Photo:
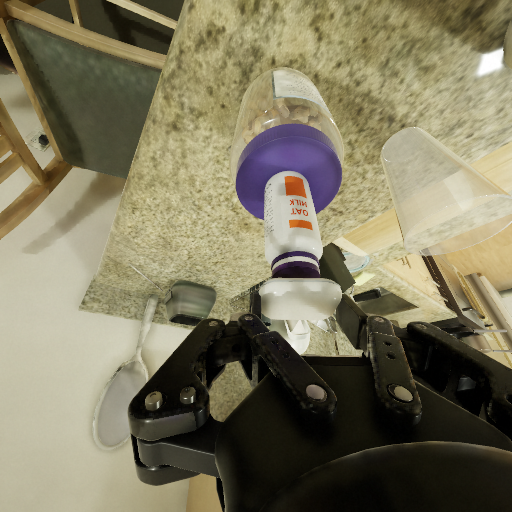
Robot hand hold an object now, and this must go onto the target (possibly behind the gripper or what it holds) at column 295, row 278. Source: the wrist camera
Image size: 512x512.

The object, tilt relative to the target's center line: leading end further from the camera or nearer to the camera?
further
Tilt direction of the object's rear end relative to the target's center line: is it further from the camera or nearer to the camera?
nearer
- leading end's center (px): (297, 289)
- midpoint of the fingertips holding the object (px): (297, 302)
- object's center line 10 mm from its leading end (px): (298, 301)
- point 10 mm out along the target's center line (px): (296, 290)
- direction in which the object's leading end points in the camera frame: [0.03, -0.76, 0.65]
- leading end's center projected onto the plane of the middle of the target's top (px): (295, 278)
